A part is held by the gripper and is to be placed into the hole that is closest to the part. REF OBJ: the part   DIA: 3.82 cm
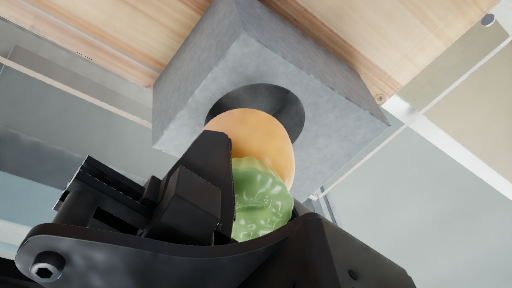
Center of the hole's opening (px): (255,126)
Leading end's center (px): (243,150)
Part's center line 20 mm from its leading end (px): (244,177)
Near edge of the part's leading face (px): (234,107)
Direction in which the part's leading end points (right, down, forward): [-0.03, -0.48, 0.88]
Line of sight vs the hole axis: 41 degrees
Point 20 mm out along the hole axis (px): (264,159)
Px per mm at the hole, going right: 2.4
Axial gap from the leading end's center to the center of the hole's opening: 14.3 mm
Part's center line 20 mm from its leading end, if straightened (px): (252,187)
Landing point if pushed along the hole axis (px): (238,127)
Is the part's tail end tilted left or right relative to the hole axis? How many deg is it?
Left, 5 degrees
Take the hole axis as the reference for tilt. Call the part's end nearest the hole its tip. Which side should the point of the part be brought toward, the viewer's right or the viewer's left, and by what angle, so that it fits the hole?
The viewer's left, 5°
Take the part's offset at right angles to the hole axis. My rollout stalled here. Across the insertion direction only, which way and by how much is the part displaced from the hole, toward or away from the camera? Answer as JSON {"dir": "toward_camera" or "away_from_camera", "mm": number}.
{"dir": "toward_camera", "mm": 1.7}
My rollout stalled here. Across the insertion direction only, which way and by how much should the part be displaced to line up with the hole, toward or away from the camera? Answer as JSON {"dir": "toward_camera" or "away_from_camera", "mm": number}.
{"dir": "away_from_camera", "mm": 1.7}
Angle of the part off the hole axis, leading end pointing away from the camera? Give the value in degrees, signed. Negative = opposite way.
16
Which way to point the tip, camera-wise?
Toward the camera.
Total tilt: 16 degrees
